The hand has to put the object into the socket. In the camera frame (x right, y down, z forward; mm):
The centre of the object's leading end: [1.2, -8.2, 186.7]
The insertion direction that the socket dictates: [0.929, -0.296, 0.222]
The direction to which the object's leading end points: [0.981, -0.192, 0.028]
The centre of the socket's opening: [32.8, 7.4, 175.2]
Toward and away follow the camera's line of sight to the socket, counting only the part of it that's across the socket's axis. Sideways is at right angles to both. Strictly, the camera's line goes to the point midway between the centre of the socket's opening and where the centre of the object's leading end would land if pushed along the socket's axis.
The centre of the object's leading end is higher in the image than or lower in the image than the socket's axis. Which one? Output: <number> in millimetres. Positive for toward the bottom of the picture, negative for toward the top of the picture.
-24.9
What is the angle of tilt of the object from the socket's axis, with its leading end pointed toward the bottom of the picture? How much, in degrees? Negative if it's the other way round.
7
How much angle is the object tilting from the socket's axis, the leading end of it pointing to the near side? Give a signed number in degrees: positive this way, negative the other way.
11
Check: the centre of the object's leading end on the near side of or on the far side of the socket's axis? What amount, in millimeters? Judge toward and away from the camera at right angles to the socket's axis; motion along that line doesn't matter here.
Far side, 16.1 mm
